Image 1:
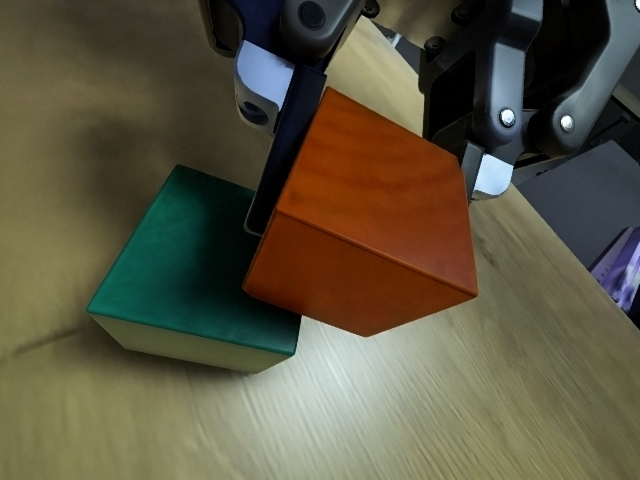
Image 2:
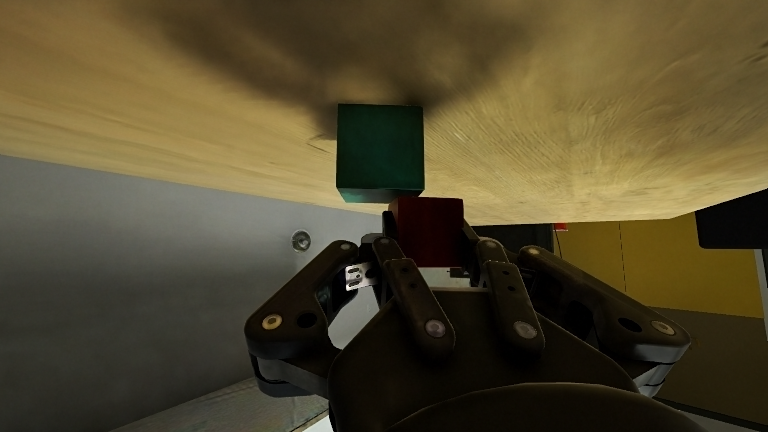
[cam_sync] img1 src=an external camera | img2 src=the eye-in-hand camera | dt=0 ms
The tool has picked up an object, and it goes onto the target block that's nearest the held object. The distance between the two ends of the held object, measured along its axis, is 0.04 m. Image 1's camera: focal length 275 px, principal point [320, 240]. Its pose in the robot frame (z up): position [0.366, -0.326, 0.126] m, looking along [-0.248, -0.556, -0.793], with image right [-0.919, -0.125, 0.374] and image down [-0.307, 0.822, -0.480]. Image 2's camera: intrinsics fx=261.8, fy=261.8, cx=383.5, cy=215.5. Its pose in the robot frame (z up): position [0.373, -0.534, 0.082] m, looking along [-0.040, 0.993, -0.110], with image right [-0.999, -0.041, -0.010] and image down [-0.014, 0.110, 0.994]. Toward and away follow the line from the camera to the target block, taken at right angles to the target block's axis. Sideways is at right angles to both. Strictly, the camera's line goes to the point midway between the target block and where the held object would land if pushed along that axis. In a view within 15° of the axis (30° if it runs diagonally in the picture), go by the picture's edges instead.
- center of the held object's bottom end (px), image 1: [320, 258]
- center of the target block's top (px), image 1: [230, 249]
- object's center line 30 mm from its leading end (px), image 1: [369, 204]
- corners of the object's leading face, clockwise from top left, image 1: [282, 191], [378, 234], [366, 339], [238, 293]
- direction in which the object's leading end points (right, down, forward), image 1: [-0.37, 0.47, 0.80]
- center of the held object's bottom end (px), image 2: [421, 201]
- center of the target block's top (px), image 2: [379, 197]
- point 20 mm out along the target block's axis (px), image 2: [379, 228]
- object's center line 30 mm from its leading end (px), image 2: [422, 249]
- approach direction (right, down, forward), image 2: [0.01, -0.99, 0.11]
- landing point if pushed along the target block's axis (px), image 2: [421, 197]
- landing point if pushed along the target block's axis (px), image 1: [317, 262]
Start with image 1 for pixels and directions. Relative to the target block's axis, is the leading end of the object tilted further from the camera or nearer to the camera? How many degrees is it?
further, 1°
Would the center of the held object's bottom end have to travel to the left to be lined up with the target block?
yes
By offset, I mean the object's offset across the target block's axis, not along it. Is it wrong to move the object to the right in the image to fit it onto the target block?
Yes
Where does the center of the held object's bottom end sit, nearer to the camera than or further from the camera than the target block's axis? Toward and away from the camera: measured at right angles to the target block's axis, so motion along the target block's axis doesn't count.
further
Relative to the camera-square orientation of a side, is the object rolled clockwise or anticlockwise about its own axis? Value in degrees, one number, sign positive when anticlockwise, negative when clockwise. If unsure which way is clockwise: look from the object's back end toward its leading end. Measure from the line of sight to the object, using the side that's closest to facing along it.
23
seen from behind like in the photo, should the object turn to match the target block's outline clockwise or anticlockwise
anticlockwise
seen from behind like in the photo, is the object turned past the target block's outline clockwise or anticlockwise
clockwise
